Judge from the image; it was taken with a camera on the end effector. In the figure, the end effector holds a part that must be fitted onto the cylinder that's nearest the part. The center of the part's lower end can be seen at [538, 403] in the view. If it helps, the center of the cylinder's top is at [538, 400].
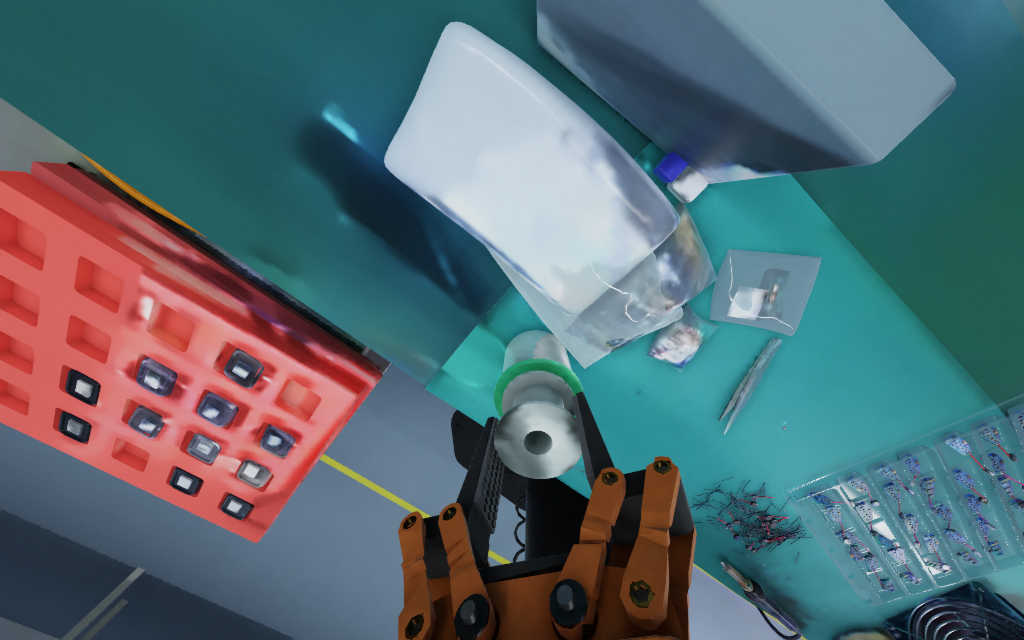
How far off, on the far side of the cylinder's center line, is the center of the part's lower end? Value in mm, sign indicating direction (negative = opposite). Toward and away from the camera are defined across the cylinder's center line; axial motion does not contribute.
-5.3

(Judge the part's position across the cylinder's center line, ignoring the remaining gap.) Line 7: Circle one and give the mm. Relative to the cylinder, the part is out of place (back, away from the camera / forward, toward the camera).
Forward, toward the camera, 5.3 mm

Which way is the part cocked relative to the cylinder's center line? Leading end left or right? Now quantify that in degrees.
1° right

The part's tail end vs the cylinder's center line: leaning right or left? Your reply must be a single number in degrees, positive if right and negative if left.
-1

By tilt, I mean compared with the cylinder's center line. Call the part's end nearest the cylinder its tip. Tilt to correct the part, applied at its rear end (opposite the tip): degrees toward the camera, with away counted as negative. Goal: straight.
-6°

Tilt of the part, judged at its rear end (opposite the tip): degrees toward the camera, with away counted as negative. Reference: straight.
6°
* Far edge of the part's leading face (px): [539, 434]
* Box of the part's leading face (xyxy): [502, 370, 575, 434]
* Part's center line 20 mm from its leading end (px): [538, 421]
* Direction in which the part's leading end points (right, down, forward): [0.09, -0.28, 0.96]
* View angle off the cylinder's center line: 37°
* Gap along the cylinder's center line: 10.0 mm
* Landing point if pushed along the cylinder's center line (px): [538, 394]
